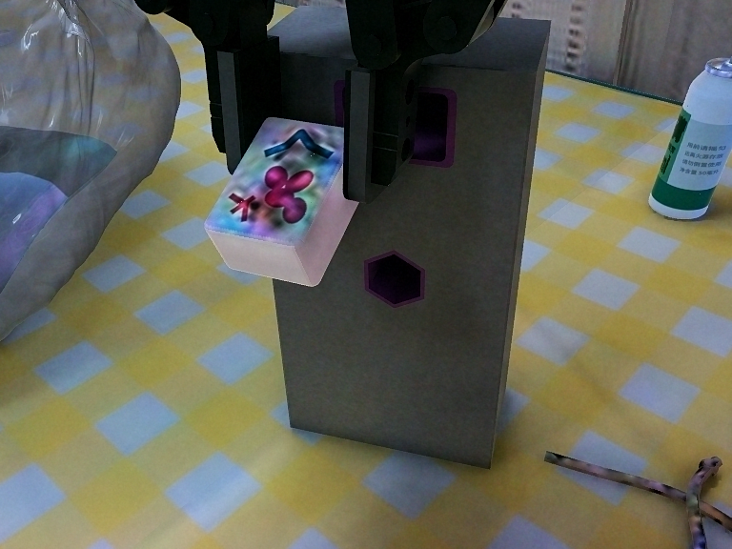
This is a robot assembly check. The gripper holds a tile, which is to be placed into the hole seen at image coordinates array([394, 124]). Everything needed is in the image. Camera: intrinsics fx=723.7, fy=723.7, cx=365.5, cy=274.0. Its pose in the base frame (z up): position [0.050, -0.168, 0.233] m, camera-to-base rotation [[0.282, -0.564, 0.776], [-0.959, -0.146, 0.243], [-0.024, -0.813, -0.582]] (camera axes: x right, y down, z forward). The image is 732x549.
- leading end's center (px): [320, 145]
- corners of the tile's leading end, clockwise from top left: [266, 113], [360, 127], [373, 176], [286, 160]
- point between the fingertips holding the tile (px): [311, 158]
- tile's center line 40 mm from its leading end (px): [261, 251]
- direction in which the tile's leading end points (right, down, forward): [0.37, -0.80, 0.47]
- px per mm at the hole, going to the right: 3.3
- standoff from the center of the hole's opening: 9 mm
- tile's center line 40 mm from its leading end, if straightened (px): [268, 212]
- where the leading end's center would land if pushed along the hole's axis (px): [330, 132]
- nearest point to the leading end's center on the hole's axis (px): [385, 137]
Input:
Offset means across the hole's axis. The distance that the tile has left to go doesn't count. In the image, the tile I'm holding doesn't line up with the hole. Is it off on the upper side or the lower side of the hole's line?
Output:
lower
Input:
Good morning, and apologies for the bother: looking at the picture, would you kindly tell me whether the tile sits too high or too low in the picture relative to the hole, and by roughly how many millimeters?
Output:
Too low, by 5 mm
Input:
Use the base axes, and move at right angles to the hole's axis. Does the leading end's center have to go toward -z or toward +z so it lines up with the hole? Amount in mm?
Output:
+z, 5 mm
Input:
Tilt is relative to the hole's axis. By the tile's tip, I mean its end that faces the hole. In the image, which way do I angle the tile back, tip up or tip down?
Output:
Tip down
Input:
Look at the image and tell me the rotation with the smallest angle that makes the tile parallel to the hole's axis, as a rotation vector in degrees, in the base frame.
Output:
[0, 22, 7]
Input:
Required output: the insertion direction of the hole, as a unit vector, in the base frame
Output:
[1.00, 0.00, 0.00]
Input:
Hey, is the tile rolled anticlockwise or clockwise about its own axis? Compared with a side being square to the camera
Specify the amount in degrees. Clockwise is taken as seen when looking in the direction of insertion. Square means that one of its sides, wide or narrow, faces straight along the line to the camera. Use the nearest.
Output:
anticlockwise, 34 deg
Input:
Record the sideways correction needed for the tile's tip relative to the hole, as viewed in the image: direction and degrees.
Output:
Left, 7°
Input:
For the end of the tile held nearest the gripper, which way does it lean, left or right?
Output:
left
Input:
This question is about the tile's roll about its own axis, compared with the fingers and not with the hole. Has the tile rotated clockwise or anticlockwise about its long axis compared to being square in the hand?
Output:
anticlockwise
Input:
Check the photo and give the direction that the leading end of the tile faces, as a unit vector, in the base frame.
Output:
[0.92, -0.13, 0.37]
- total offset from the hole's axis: 21 mm
